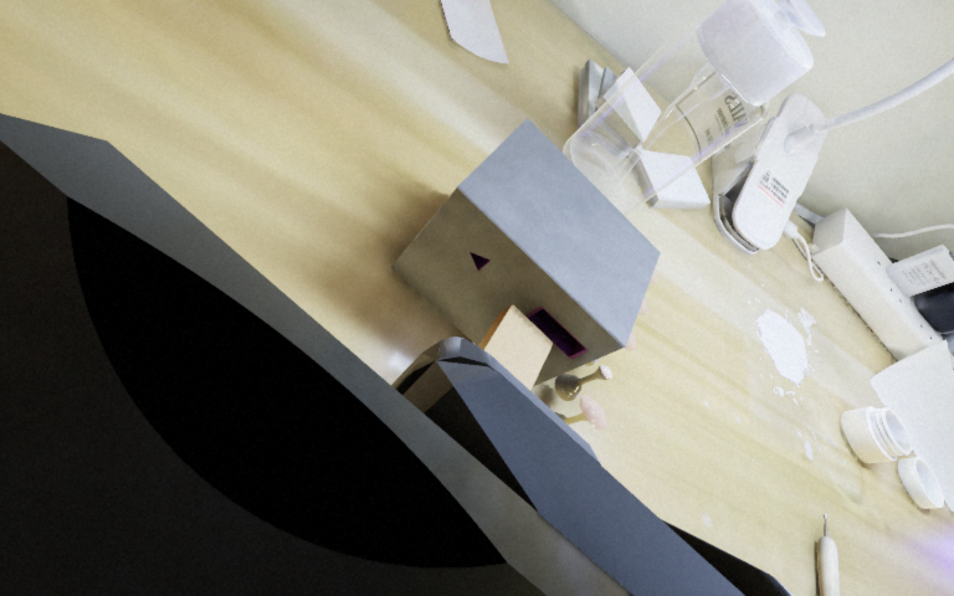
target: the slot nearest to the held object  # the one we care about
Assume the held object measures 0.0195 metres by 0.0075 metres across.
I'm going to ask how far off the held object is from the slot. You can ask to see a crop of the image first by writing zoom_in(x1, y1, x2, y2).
zoom_in(430, 250, 610, 430)
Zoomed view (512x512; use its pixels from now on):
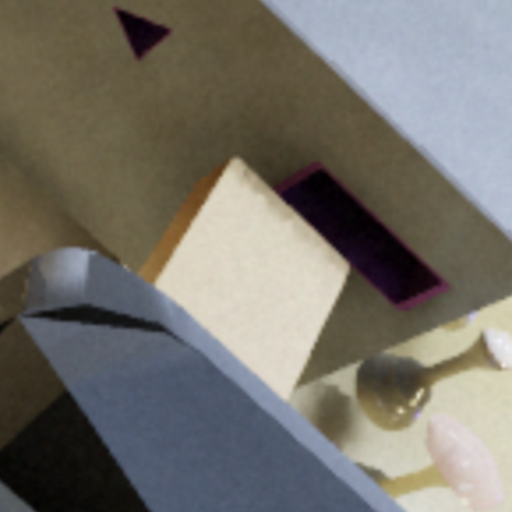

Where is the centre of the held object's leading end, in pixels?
(275, 221)

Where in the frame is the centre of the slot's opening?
(360, 238)

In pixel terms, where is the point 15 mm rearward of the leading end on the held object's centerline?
(227, 308)

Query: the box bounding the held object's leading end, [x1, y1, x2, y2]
[197, 151, 354, 288]

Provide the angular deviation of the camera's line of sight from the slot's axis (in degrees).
49.1°

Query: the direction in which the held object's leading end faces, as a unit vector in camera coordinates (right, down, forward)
[0.42, -0.59, 0.69]

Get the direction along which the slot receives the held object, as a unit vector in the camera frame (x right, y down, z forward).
[0.46, -0.62, 0.64]

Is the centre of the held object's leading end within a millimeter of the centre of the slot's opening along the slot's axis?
no

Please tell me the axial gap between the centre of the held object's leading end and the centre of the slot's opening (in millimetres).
6 mm

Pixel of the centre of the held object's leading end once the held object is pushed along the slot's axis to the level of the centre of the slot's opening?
(294, 188)

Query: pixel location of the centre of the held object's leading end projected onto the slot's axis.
(342, 272)

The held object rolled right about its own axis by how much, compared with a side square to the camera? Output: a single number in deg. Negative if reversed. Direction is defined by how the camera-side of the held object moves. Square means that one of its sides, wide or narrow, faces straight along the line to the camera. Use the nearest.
20.5

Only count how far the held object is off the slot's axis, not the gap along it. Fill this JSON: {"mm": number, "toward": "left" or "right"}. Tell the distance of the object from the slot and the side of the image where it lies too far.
{"mm": 10, "toward": "left"}

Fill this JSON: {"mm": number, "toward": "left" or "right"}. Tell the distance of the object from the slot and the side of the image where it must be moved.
{"mm": 10, "toward": "right"}

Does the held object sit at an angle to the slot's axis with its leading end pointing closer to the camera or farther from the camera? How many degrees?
farther, 3.8°

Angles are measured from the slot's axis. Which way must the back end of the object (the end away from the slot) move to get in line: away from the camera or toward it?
Away from the camera

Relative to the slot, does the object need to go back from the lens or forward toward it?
Back from the lens, 2 mm.
